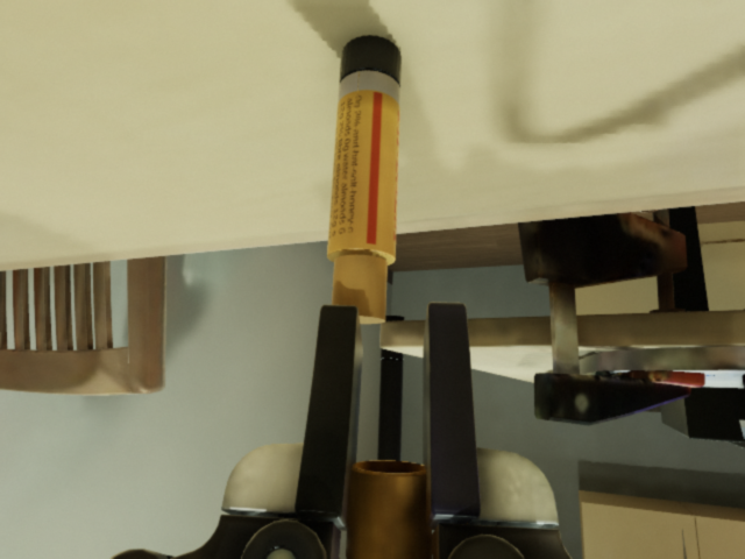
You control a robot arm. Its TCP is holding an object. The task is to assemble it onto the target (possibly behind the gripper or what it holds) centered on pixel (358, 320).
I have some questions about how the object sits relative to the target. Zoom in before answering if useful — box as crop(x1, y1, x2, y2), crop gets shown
crop(210, 149, 620, 559)
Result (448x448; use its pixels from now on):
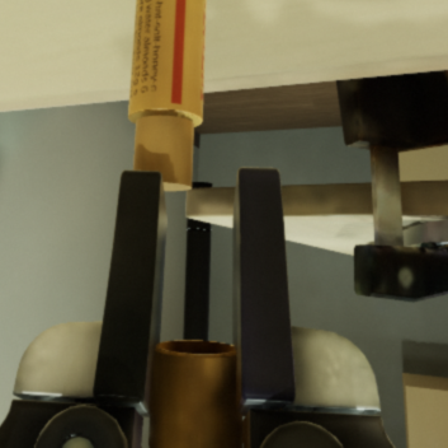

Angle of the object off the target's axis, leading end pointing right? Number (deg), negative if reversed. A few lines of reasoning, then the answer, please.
Leading end at [197, 346]
10 mm back along its center line: [195, 411]
If it were straight, that would be at [195, 411]
The difference has a component of 0.7 px right
At about 6.04 px/mm, that's 0.7 / 6.04 = 0.1 mm
Its back end leans asin(0.1 / 10) = 1° that way, so its leading end points left
So: -1

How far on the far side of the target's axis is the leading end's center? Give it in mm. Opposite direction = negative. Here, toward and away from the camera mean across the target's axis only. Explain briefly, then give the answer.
Leading end at [197, 346], target at [162, 186]
Gap along the axis ≈ 27.8 mm
Pushed straight on, it lands at [202, 184]
Its miss has a component of 4.0 px towards the camera
Scale that way ≈ 0.78 px/mm
Offset = 4.0 / 0.78 = 5.1 mm
So: -5.1

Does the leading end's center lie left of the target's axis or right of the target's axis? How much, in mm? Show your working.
Leading end at [197, 346], target at [162, 186]
Gap along the axis ≈ 27.8 mm
Pushed straight on, it lands at [202, 184]
Its miss has a component of 39.8 px right
Scale that way ≈ 5.3 px/mm
Offset = 39.8 / 5.3 = 7.5 mm
So: right, 7.5 mm

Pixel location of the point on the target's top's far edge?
[163, 191]

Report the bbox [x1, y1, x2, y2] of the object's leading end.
[152, 339, 242, 355]

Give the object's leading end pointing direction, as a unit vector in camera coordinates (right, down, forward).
[0.03, -0.97, 0.23]

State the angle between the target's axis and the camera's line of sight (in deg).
82°

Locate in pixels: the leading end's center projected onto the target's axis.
[154, 340]

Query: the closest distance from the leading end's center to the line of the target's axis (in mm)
9.1 mm
